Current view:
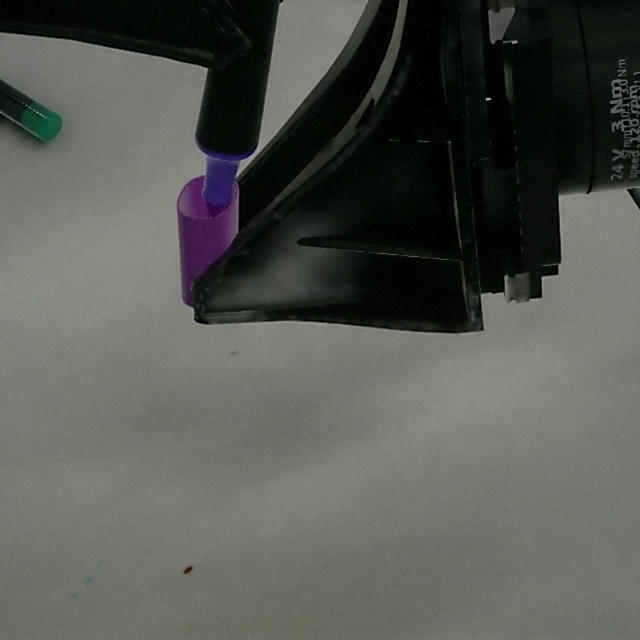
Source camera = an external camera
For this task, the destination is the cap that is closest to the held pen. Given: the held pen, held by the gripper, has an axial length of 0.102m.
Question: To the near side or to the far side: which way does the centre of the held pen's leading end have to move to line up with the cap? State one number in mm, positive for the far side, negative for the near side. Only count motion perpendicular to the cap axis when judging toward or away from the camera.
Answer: 17.3

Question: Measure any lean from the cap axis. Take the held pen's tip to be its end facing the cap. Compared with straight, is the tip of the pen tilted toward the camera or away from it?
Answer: The tip is tilted 3.0° away from the camera.

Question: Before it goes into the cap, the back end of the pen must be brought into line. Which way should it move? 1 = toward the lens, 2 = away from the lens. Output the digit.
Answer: 2

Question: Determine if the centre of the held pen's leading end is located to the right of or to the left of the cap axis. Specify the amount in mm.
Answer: right, 1.4 mm

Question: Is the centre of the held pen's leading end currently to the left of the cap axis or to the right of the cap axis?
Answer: right

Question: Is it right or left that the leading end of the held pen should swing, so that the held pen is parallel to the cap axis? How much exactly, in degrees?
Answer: right, 9.7°

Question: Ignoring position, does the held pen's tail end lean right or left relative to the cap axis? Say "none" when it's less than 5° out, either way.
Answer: right
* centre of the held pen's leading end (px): [213, 218]
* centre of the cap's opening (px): [207, 196]
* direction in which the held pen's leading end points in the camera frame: [-0.18, 0.82, 0.55]
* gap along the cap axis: 2.3 mm
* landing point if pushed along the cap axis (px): [213, 225]
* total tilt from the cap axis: 10.1°
